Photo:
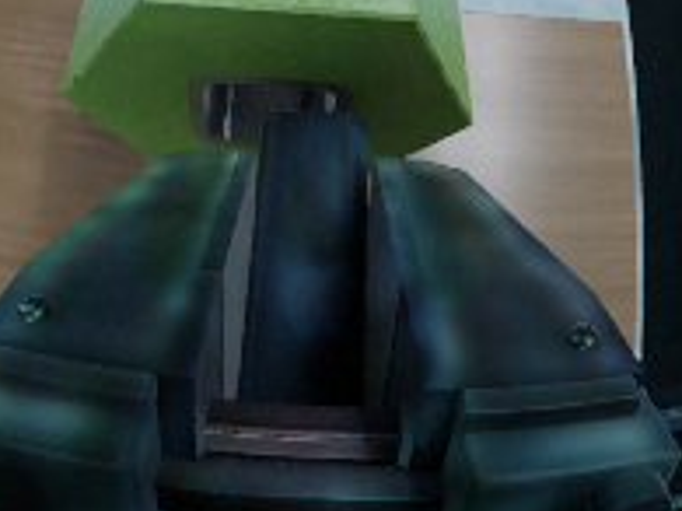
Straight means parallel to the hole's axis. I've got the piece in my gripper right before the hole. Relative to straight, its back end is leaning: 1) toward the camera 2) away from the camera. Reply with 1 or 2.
1

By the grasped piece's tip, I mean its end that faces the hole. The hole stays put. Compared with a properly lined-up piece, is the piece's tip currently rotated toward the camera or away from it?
The tip is rotated 7° away from the camera.

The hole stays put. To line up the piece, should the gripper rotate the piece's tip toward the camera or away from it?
Rotate the tip 7° toward the camera.

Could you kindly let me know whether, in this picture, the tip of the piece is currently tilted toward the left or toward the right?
The tip is tilted toward the right.

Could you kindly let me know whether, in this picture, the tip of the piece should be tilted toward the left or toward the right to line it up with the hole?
The tip should be tilted toward the left.

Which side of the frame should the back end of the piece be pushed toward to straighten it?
Right

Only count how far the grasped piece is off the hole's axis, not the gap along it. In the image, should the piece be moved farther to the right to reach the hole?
No

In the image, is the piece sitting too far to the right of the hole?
Yes

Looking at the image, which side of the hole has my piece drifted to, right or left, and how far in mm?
Right, 7.3 mm
